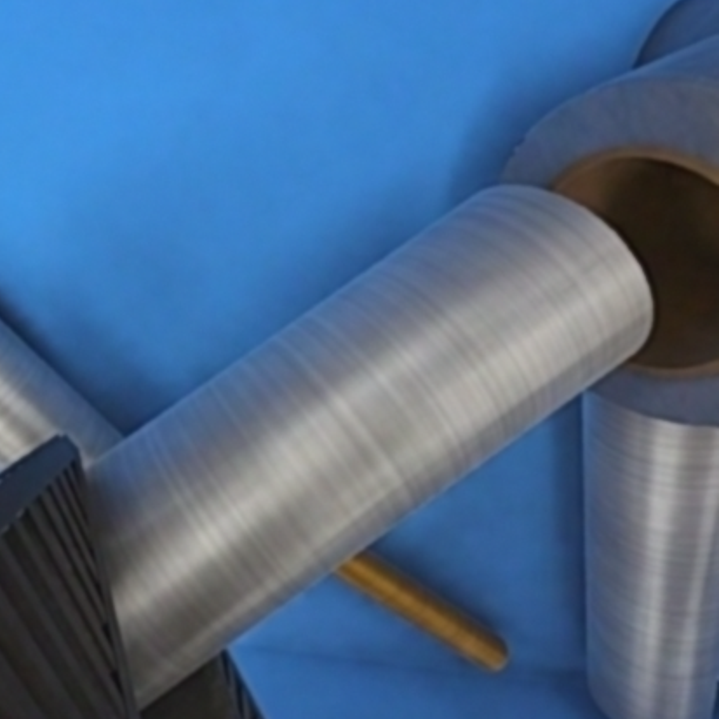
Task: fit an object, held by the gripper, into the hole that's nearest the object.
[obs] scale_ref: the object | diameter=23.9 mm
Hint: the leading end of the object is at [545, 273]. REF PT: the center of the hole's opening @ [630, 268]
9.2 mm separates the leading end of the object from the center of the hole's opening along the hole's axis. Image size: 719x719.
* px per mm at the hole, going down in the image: 9.0

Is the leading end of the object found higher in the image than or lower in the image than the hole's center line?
higher

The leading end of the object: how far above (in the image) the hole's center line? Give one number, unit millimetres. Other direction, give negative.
3.6
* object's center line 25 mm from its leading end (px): [370, 398]
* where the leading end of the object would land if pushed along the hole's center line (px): [612, 242]
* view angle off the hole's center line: 44°

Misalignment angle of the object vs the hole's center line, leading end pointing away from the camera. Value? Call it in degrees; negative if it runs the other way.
-5
